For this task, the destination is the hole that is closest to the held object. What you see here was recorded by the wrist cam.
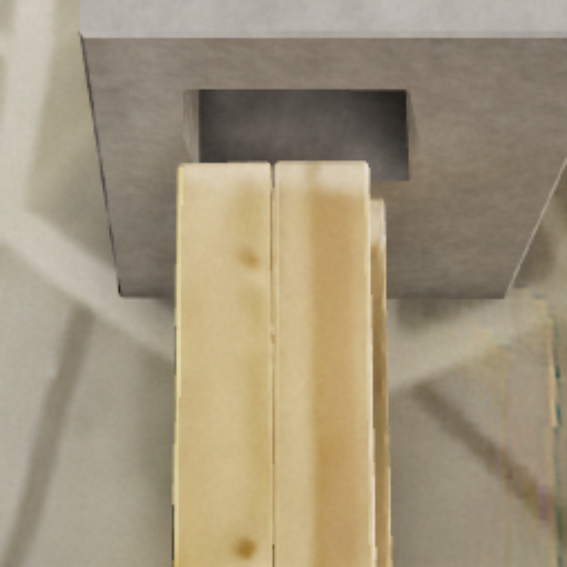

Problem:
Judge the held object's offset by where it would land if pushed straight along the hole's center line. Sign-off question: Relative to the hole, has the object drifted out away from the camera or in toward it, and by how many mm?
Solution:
Out away from the camera, 13 mm

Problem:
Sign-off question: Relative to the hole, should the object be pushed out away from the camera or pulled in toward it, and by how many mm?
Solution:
In toward the camera, 13 mm

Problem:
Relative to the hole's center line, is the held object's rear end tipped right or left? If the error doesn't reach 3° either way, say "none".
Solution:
none

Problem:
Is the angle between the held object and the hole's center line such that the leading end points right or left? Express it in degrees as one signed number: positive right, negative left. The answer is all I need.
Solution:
0

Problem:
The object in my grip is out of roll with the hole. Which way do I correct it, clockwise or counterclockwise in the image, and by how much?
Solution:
Clockwise, by 3°.

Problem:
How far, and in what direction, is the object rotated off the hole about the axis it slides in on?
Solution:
3 degrees counterclockwise
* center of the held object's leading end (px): (283, 195)
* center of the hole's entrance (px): (301, 137)
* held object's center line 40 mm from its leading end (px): (285, 508)
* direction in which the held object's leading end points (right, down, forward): [0.01, -0.92, 0.39]
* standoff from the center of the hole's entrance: 3 mm
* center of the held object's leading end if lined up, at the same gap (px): (302, 158)
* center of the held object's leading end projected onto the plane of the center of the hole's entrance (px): (283, 175)
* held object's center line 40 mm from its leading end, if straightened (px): (288, 507)
